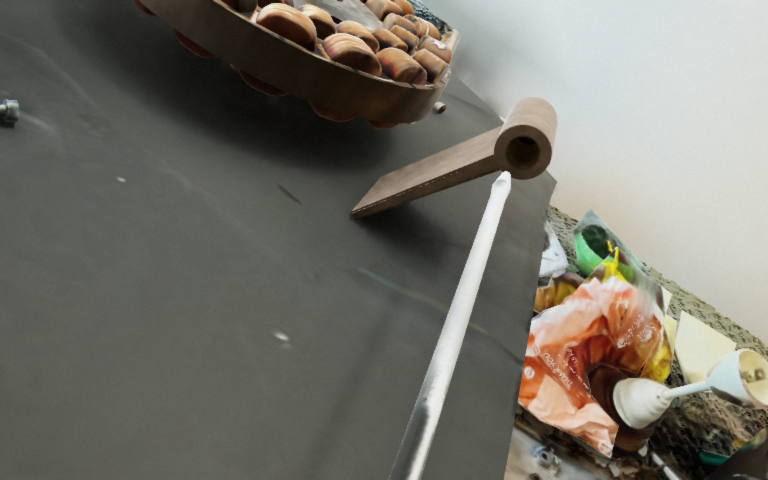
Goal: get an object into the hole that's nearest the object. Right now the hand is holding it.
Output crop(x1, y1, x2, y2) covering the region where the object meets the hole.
crop(440, 120, 550, 230)
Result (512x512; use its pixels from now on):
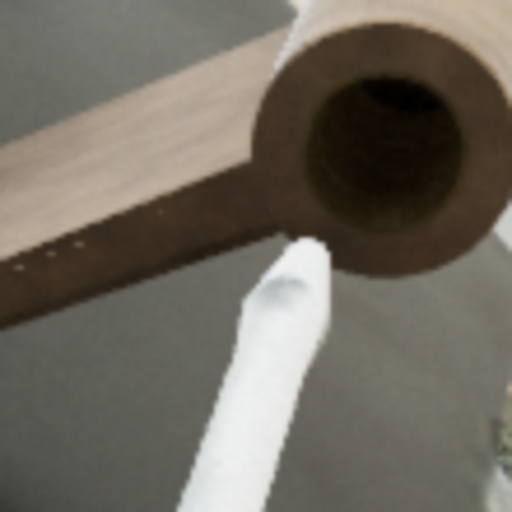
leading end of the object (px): (307, 260)
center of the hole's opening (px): (384, 152)
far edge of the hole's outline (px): (360, 224)
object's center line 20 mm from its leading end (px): (272, 366)
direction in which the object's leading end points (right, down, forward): [0.26, -0.41, 0.88]
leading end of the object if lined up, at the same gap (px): (373, 187)
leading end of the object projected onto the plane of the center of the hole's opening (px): (320, 223)

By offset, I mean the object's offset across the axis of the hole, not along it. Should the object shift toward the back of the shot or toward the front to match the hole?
Toward the front
